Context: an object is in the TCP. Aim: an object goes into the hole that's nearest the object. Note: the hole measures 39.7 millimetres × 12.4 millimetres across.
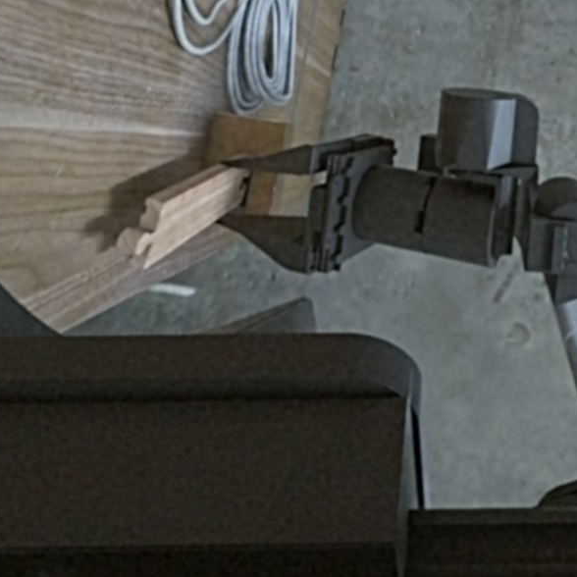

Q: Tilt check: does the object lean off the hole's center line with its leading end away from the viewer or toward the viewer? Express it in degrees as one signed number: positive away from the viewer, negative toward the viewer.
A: -5.4
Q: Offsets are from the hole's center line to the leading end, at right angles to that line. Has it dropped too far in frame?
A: No
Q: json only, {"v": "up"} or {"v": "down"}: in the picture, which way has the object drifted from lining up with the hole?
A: {"v": "up"}
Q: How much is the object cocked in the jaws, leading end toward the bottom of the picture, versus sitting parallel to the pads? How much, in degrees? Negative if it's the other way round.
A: -1.4
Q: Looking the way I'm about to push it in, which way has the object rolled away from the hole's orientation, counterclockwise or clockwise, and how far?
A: Clockwise, 7.4°.
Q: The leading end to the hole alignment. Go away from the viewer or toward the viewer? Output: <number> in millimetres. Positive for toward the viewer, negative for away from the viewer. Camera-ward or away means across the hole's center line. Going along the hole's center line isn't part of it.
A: -3.6
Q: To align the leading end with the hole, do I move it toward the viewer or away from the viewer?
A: away
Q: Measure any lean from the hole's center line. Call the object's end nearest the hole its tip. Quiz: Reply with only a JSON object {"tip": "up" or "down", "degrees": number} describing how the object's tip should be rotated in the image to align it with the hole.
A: {"tip": "down", "degrees": 5.1}
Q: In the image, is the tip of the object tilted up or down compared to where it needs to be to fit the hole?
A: up
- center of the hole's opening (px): [241, 184]
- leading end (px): [241, 177]
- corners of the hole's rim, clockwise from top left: [239, 158], [254, 160], [244, 210], [229, 207]
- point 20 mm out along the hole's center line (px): [234, 186]
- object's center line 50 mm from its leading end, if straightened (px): [221, 184]
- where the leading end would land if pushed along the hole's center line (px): [244, 176]
